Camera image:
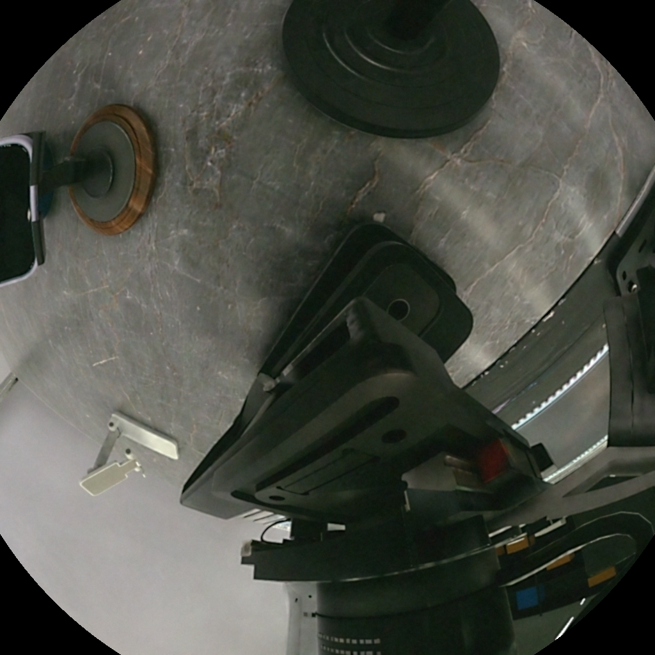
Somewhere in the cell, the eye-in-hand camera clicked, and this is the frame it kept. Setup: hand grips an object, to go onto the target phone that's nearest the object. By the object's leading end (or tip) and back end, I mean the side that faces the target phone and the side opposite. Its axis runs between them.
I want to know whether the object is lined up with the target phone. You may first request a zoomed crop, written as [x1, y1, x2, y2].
[150, 170, 540, 560]
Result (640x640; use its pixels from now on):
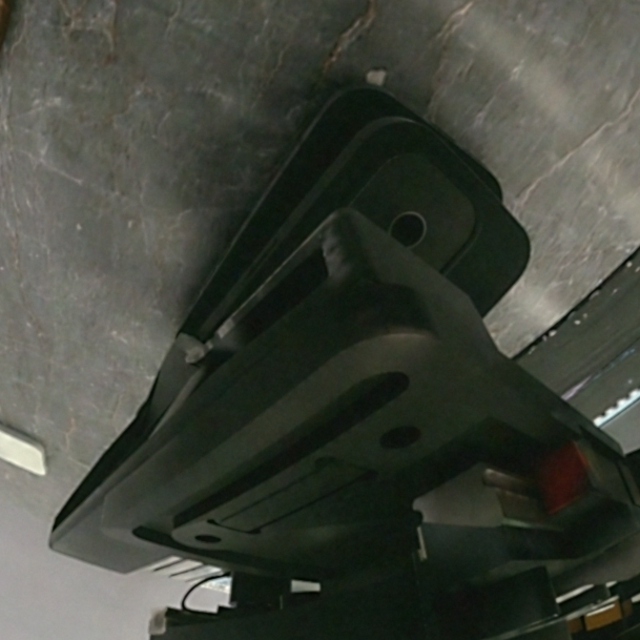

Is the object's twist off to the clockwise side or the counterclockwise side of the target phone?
clockwise

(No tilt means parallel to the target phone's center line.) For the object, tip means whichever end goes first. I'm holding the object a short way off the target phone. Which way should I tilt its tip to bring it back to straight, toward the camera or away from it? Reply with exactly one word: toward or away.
toward

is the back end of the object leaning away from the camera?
no

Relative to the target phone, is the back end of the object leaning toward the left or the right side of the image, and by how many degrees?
Toward the right side, 10.9 degrees

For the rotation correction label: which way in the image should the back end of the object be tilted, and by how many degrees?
Left, 10.9°

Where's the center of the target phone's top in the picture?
[319, 290]

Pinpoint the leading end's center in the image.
[318, 344]

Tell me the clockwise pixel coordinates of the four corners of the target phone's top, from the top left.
[356, 77], [516, 200], [296, 410], [167, 354]

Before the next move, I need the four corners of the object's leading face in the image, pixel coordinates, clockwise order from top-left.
[386, 95], [527, 238], [274, 484], [123, 425]

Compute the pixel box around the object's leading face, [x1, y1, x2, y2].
[123, 95, 527, 484]

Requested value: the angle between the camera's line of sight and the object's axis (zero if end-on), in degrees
39.6°

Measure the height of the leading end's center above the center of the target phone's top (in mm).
29.0 mm

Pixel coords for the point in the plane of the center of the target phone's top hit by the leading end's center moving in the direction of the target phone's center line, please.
[318, 291]

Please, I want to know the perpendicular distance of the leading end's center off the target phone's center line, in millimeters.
0.7 mm
